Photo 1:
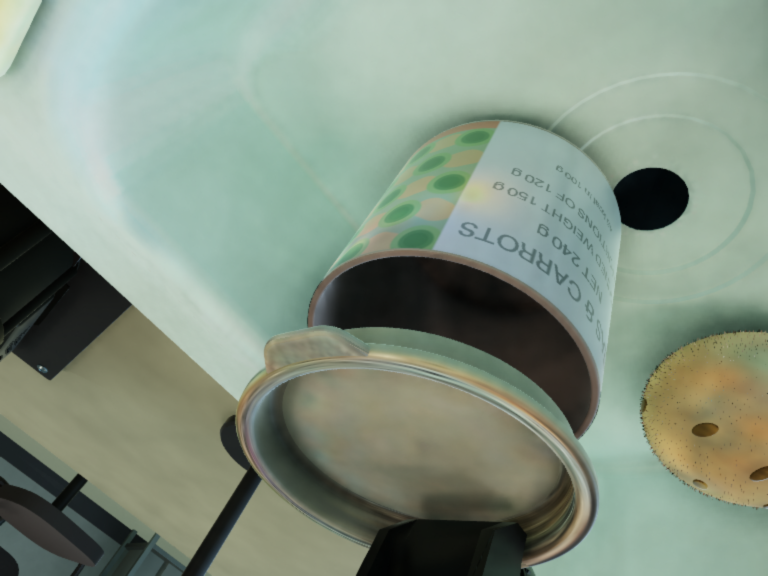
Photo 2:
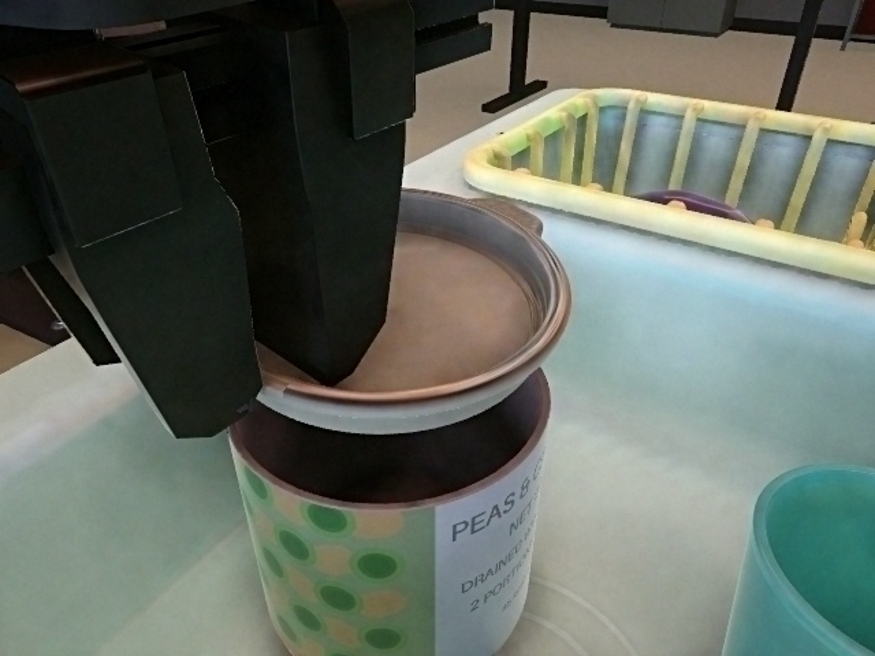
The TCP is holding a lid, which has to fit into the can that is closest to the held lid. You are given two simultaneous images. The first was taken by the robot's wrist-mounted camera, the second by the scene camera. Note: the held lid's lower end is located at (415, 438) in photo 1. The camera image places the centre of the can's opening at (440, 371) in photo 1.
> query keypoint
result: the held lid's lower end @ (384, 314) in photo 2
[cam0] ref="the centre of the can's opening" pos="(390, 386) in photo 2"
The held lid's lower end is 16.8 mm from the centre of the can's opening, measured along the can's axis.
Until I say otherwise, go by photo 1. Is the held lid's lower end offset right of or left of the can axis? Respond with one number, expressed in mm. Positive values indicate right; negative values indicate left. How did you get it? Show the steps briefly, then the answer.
Leading end at (415, 438), can at (440, 371)
Gap along the axis ≈ 16.8 mm
Pushed straight in, it lands at (441, 373)
Its miss has a component of 1.3 px right
Scale that way ≈ 4.81 px/mm
Offset = 1.3 / 4.81 = 0.3 mm
So: 0.3

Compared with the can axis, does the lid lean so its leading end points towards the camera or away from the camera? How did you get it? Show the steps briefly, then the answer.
Leading end at (415, 438)
10 mm back along its center line: (402, 485)
If it were straight, that would be at (397, 484)
The difference has a component of 0.8 px towards the camera
At about 2.69 px/mm, that's 0.8 / 2.69 = 0.3 mm
Its back end leans asin(0.3 / 10) = 2° that way, so its leading end points away from the camera
So: Away

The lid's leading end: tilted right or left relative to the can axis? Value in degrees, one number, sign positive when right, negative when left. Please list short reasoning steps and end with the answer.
Leading end at (415, 438)
10 mm back along its center line: (402, 485)
If it were straight, that would be at (397, 484)
The difference has a component of 5.9 px right
At about 5.73 px/mm, that's 5.9 / 5.73 = 1.0 mm
Its back end leans asin(1.0 / 10) = 6° that way, so its leading end points left
So: -6
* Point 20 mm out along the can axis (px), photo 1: (409, 450)
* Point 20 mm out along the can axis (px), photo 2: (386, 298)
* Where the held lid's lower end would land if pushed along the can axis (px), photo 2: (387, 387)

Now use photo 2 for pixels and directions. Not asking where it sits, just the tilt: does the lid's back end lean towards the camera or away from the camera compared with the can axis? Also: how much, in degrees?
Towards, 6°

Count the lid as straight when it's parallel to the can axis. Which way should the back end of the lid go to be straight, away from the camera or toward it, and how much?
Away from the camera, 6 degrees.

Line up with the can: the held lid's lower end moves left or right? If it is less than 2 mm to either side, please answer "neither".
neither

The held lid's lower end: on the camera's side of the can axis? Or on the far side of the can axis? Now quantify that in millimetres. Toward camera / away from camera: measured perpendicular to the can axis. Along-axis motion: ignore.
Camera's side, 0.3 mm
